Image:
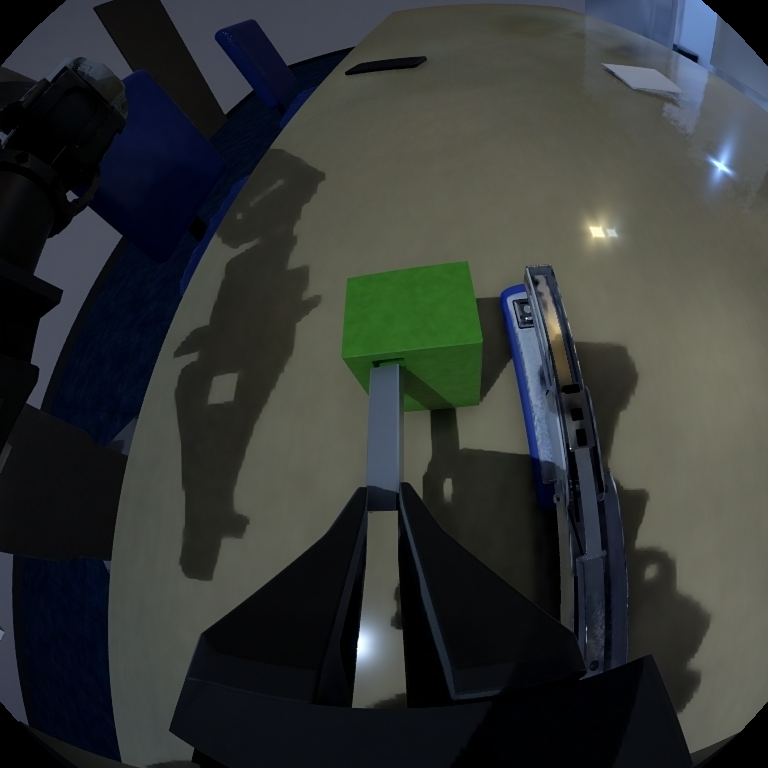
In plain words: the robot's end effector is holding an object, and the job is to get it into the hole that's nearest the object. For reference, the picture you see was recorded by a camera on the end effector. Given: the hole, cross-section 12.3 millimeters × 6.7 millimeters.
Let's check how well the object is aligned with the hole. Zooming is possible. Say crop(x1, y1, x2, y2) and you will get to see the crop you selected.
crop(320, 330, 460, 470)
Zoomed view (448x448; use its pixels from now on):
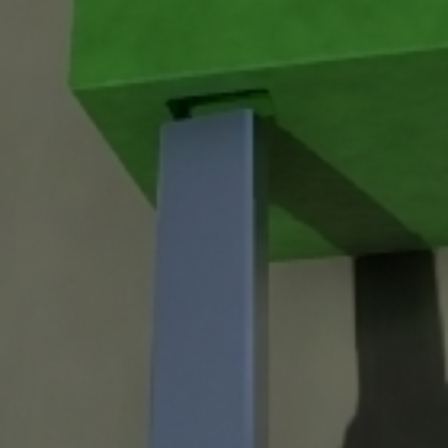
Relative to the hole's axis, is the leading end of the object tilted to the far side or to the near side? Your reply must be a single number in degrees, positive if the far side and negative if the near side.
3
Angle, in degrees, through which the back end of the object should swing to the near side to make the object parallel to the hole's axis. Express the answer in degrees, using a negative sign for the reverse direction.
-3
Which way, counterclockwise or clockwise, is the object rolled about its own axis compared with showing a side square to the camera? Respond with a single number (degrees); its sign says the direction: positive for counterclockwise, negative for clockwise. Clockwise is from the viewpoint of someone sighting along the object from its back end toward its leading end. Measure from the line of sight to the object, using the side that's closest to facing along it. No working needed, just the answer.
21
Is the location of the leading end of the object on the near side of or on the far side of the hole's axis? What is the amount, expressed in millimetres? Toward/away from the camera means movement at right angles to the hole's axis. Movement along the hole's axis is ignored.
3.0 mm to the far side
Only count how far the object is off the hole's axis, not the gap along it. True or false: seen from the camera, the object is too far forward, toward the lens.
False
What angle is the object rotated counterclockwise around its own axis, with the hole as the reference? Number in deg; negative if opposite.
8
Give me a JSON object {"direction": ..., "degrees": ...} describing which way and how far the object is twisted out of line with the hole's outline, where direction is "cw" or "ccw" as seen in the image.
{"direction": "ccw", "degrees": 8}
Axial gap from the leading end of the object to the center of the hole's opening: 1.2 mm
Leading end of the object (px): [213, 128]
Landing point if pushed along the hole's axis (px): [213, 119]
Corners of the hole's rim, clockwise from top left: [163, 99], [268, 87], [278, 114], [177, 125]
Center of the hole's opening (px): [221, 107]
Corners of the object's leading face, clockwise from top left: [158, 124], [250, 107], [267, 131], [177, 147]
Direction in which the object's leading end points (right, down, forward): [0.02, -0.88, 0.47]
